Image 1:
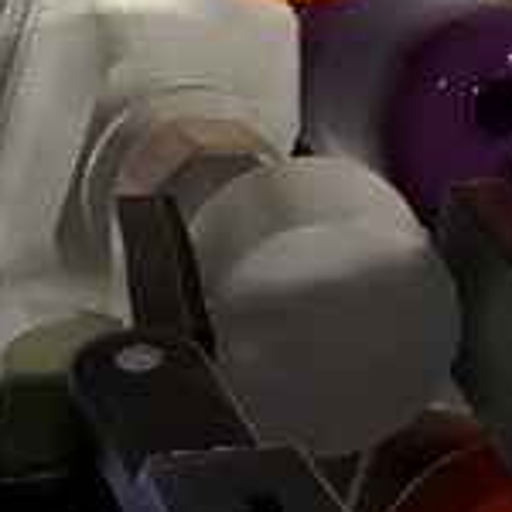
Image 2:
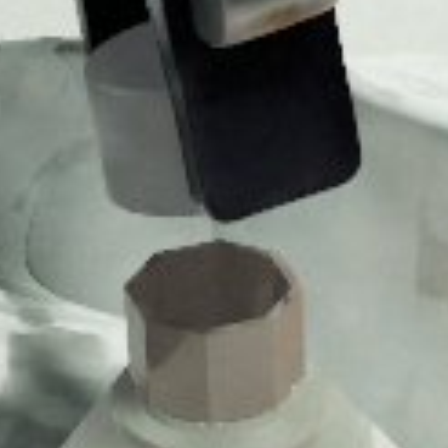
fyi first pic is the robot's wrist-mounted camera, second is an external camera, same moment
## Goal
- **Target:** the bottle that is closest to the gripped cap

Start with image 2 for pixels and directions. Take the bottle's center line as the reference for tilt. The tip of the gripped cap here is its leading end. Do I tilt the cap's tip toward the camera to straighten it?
No.

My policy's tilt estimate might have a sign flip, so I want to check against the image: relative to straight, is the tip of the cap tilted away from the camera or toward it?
The tip is tilted toward the camera.

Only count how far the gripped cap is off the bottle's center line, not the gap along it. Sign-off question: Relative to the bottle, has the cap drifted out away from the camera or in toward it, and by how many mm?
In toward the camera, 2.0 mm

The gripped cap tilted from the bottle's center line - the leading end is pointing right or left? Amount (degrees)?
right, 8°

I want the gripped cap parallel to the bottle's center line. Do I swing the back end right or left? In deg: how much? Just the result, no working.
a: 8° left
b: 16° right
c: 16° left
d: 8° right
d
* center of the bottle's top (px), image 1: [229, 231]
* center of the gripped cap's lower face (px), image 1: [299, 275]
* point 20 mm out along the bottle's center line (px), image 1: [281, 283]
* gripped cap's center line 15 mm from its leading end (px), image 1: [324, 333]
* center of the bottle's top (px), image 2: [212, 285]
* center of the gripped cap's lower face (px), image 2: [215, 168]
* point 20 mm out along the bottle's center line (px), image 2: [204, 160]
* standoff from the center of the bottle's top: 19.7 mm
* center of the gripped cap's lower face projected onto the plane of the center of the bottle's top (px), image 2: [222, 292]
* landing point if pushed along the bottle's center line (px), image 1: [246, 225]

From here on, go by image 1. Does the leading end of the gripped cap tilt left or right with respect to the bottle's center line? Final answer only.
right

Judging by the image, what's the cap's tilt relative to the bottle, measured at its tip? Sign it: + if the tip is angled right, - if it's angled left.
10°

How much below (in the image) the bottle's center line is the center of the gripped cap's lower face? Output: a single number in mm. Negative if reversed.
-0.6
